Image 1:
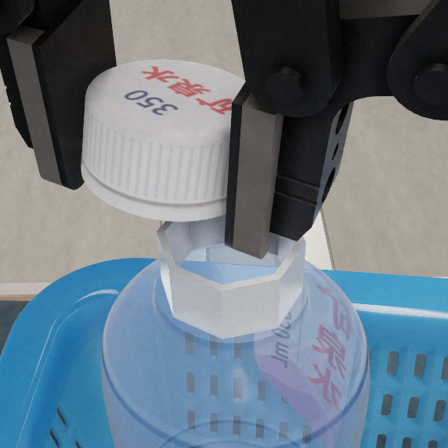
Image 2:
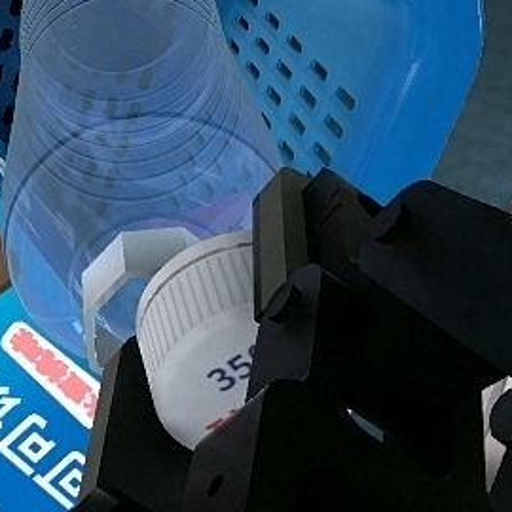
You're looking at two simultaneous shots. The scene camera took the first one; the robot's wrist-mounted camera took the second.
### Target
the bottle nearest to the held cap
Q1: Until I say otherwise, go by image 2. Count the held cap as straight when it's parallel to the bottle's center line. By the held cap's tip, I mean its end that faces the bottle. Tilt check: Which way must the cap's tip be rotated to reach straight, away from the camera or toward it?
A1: The tip must be rotated 11° away from the camera.

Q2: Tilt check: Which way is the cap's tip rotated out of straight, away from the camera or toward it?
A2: The tip is rotated 11° toward the camera.

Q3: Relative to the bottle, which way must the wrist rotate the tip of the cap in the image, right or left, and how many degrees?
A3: Right, 4 degrees

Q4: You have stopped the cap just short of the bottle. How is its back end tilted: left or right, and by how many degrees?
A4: Right, 4°

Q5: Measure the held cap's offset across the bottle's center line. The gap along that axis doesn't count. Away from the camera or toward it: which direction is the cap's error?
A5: Toward the camera.

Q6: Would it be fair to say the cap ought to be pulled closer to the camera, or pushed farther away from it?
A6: pushed

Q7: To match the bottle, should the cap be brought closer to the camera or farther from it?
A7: Farther

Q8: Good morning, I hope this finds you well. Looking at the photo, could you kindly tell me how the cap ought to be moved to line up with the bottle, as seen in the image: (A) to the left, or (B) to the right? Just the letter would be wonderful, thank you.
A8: A

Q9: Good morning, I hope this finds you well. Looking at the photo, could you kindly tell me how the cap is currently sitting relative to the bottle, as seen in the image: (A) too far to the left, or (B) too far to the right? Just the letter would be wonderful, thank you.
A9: B
